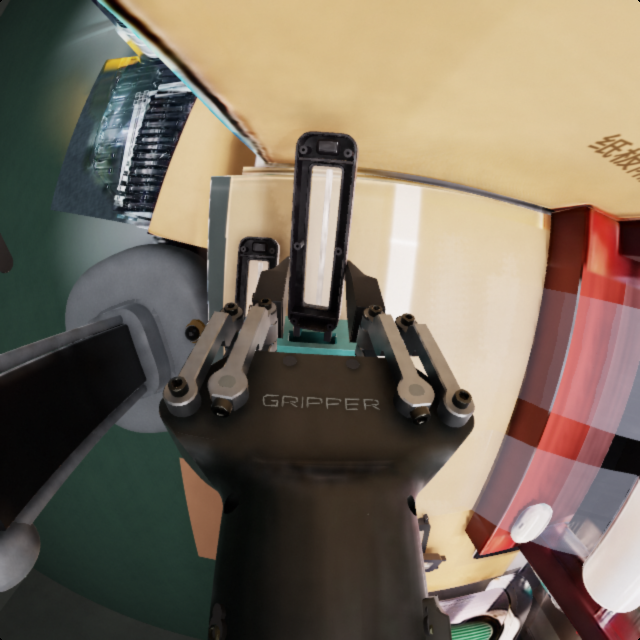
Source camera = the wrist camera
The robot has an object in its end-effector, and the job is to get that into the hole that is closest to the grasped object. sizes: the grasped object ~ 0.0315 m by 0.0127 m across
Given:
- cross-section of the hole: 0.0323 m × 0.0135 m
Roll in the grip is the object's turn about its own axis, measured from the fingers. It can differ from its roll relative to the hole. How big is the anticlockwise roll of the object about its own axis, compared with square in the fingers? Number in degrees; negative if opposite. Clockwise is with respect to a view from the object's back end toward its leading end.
-12
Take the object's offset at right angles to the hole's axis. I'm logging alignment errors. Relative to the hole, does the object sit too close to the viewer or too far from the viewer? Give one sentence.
It sits too close to the viewer.
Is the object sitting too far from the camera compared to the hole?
No
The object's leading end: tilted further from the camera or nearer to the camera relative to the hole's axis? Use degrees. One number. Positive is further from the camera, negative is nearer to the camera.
0
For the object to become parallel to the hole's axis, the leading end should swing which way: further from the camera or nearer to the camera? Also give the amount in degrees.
0°
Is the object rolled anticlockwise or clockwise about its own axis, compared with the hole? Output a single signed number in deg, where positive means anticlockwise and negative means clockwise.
-11
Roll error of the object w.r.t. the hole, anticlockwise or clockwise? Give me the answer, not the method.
clockwise
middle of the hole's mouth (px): [312, 337]
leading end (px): [312, 336]
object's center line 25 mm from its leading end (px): [315, 301]
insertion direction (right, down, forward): [-0.07, 0.86, 0.50]
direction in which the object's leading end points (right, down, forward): [-0.08, 0.86, 0.50]
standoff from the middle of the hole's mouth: 5 mm
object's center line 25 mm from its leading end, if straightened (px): [315, 301]
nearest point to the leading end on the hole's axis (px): [312, 331]
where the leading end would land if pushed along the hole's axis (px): [312, 341]
